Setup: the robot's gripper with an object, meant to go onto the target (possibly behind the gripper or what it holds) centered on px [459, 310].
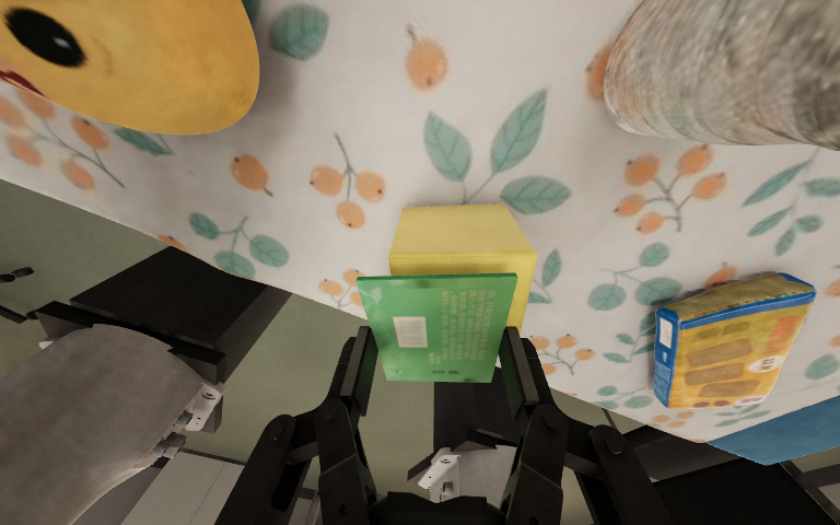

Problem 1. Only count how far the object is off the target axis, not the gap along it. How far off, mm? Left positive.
13.3 mm

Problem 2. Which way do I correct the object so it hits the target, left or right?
right

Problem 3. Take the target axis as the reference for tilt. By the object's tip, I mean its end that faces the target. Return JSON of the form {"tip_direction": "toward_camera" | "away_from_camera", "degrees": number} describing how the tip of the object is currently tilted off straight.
{"tip_direction": "toward_camera", "degrees": 7}

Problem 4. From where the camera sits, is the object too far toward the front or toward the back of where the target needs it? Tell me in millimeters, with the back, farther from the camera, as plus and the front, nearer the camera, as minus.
+11.2 mm

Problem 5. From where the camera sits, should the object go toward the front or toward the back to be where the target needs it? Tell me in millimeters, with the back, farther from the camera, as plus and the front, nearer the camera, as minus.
-11.2 mm
